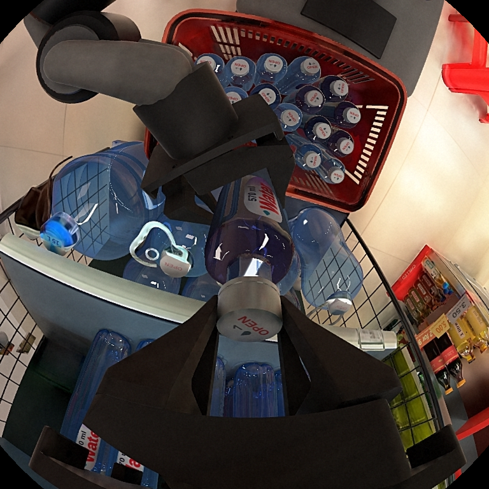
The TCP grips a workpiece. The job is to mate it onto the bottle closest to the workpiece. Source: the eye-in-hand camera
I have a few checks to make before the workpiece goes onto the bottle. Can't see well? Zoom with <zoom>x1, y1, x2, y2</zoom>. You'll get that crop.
<zoom>210, 240, 310, 340</zoom>
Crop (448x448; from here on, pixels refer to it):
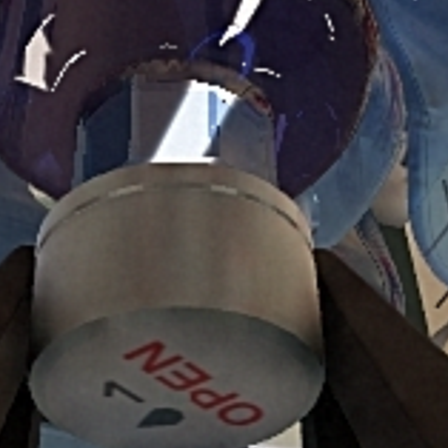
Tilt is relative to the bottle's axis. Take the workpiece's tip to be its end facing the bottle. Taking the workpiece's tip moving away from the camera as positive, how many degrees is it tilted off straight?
-1.6°
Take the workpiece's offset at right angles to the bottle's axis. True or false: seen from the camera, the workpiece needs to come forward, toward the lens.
False
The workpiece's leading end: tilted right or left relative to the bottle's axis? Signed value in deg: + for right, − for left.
-0.3
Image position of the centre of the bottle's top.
[175, 232]
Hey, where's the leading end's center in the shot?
[174, 254]
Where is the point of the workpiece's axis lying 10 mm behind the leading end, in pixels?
[175, 323]
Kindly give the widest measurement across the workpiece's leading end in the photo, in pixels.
274 px
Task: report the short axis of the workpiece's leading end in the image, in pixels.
175 px
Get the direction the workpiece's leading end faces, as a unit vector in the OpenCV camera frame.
[0.00, -0.60, 0.80]
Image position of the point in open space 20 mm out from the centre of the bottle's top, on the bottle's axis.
[176, 366]
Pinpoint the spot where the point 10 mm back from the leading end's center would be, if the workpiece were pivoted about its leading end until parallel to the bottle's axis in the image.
[174, 322]
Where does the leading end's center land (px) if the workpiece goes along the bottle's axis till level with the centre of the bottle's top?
[174, 220]
